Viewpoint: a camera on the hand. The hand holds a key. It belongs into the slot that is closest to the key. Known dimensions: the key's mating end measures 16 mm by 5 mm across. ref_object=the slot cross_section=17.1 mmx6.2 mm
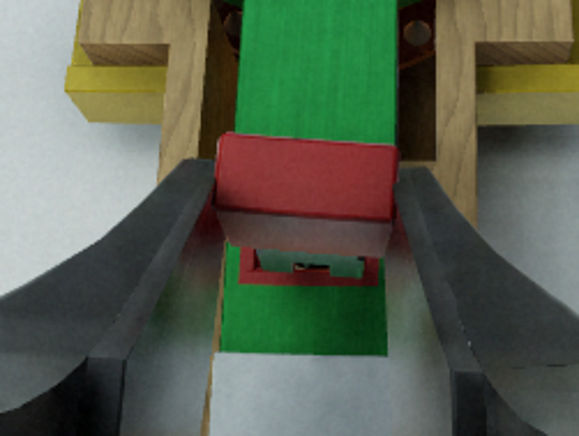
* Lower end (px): (313, 264)
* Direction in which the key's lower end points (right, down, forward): [0.02, 0.47, 0.88]
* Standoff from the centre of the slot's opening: 3 mm
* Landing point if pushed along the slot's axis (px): (314, 268)
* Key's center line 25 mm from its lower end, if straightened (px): (296, 224)
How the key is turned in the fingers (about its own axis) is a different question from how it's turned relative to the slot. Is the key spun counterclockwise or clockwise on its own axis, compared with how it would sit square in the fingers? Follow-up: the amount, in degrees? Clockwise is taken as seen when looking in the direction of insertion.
Clockwise, 2°
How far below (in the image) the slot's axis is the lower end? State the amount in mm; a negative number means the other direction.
+3
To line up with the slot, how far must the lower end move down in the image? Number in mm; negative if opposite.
-3
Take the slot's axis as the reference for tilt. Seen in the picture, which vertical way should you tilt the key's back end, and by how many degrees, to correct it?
Up, 2°
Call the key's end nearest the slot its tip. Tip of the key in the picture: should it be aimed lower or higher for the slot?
lower
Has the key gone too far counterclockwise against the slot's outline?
No
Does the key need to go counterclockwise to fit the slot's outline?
Yes
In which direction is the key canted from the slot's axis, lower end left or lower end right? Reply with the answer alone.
Left
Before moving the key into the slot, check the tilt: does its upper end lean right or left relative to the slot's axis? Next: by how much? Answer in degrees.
Right, 4°
